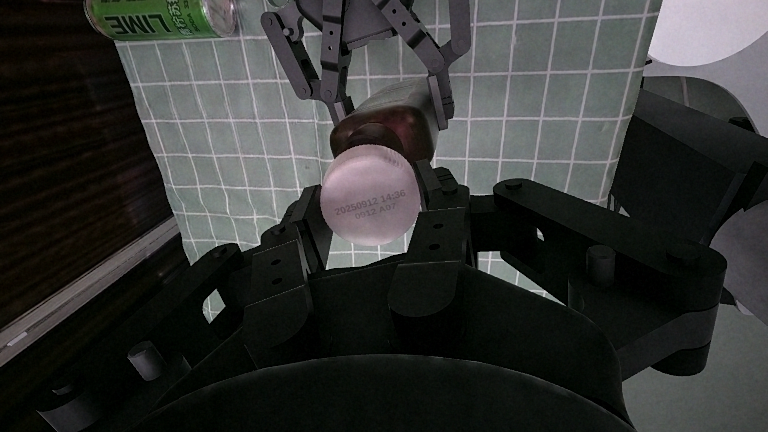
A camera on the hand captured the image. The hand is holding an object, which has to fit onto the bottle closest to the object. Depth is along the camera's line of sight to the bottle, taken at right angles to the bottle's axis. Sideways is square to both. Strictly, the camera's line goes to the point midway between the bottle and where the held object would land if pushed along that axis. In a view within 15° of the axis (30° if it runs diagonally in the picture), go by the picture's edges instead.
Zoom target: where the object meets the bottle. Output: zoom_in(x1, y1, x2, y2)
zoom_in(300, 110, 480, 290)
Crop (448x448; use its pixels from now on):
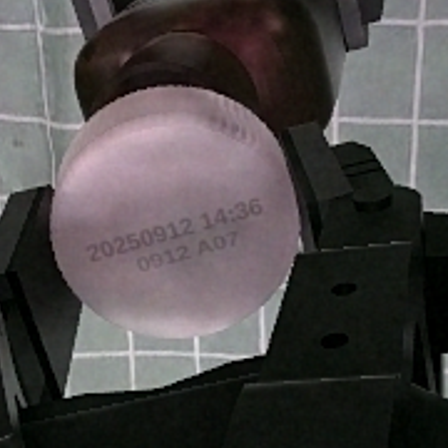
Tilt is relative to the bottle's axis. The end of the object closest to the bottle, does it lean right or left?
It leans left.
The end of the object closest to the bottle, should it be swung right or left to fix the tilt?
It should be swung right.
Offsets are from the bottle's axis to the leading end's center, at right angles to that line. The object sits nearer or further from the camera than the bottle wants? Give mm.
Nearer, 6 mm.
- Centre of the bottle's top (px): (165, 142)
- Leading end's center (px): (174, 198)
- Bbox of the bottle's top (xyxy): [87, 62, 245, 217]
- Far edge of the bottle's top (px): (128, 204)
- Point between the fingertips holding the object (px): (177, 219)
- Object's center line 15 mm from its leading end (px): (176, 237)
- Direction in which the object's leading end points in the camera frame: [-0.05, -0.49, 0.87]
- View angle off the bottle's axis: 25°
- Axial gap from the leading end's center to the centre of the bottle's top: 32 mm
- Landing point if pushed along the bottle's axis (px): (209, 136)
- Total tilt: 14°
